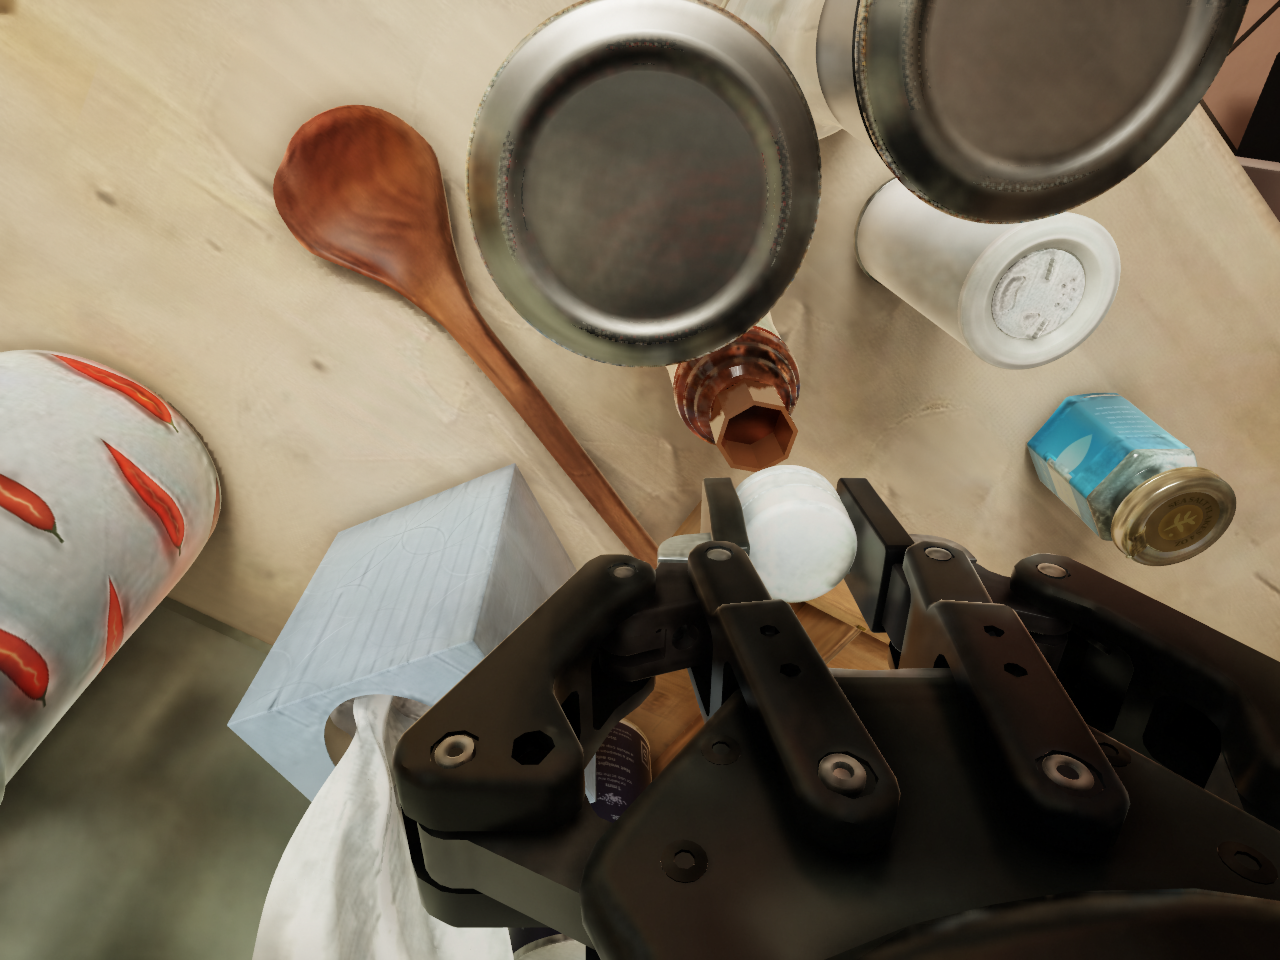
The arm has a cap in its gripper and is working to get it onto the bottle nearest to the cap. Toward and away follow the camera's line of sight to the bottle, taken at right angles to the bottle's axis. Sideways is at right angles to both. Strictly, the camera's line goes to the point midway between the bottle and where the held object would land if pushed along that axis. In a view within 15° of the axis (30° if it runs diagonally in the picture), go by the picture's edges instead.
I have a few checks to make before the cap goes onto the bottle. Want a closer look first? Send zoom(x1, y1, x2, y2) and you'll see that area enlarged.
zoom(620, 360, 890, 630)
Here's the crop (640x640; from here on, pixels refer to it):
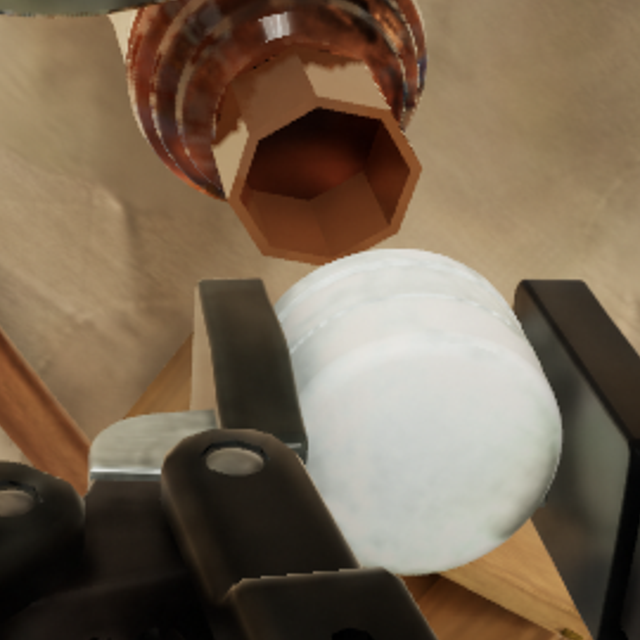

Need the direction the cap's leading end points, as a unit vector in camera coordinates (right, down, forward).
[0.00, -0.43, 0.90]

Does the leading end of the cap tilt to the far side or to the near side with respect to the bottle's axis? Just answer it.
Far side

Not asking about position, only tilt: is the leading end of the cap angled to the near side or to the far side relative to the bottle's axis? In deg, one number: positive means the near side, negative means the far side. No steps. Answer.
-5.9

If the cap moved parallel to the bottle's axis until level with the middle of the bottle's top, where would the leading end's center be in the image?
(323,219)

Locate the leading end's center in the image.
(383,370)

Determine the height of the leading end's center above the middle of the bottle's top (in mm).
34.5

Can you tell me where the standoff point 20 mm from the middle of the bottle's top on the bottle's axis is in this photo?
(357,264)

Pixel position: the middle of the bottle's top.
(324,184)

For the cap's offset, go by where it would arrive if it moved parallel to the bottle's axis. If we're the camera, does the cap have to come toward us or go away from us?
toward us

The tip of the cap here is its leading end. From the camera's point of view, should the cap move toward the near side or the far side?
Toward the near side.

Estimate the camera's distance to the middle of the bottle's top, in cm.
20.5 cm
